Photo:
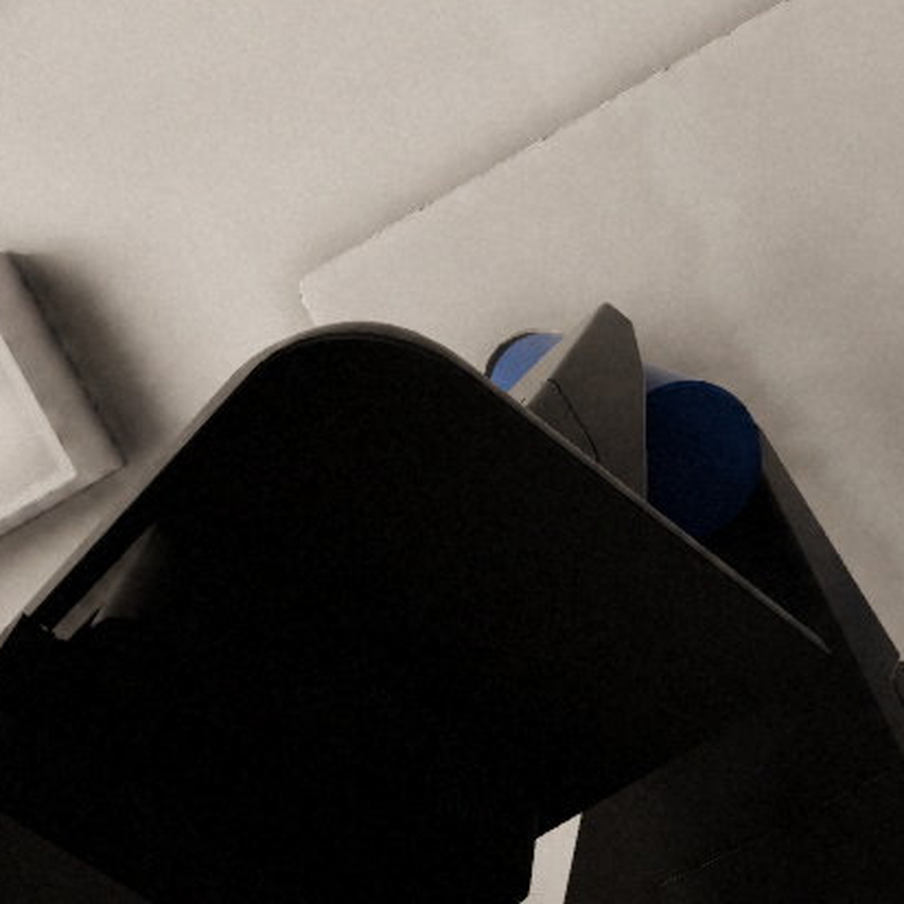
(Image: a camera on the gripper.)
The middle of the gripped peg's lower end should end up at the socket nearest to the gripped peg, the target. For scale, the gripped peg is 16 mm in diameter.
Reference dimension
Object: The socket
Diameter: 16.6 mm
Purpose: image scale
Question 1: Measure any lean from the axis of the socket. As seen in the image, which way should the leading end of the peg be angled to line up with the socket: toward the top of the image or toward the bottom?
bottom

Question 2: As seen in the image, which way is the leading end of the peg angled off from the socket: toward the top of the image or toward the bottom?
top

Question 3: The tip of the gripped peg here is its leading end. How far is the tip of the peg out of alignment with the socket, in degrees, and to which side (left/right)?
13 degrees, left
